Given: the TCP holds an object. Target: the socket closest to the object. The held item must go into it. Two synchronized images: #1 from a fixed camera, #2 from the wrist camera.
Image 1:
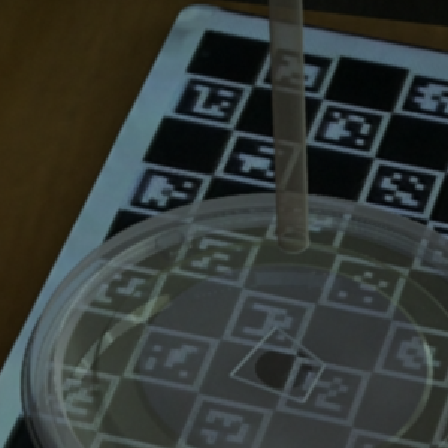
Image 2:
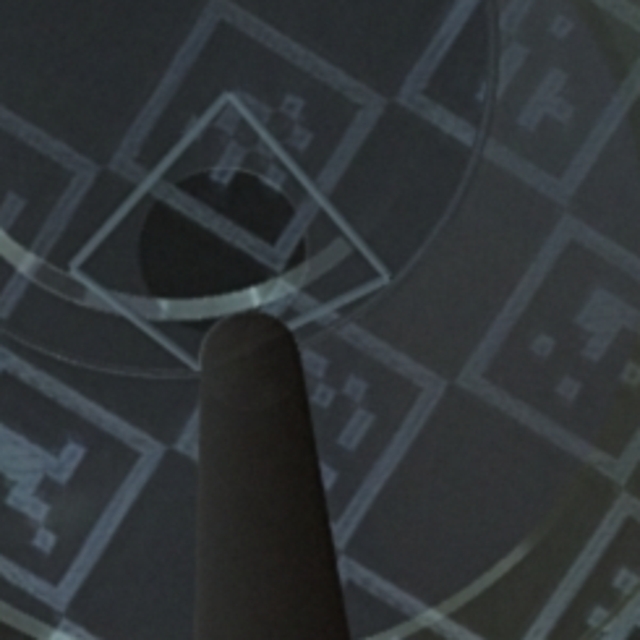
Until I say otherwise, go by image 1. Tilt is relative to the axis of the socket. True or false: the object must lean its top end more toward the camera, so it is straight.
False
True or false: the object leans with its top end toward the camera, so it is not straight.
True
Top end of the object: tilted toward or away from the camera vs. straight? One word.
toward
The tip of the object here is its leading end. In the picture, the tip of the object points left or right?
right
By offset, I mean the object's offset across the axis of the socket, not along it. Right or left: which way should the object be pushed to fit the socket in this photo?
It should be pushed to the left.
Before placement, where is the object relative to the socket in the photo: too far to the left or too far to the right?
It's too far to the right.
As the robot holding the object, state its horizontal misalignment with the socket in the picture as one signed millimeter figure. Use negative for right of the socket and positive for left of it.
-1.8 mm
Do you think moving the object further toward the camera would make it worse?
No
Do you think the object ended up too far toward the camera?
No
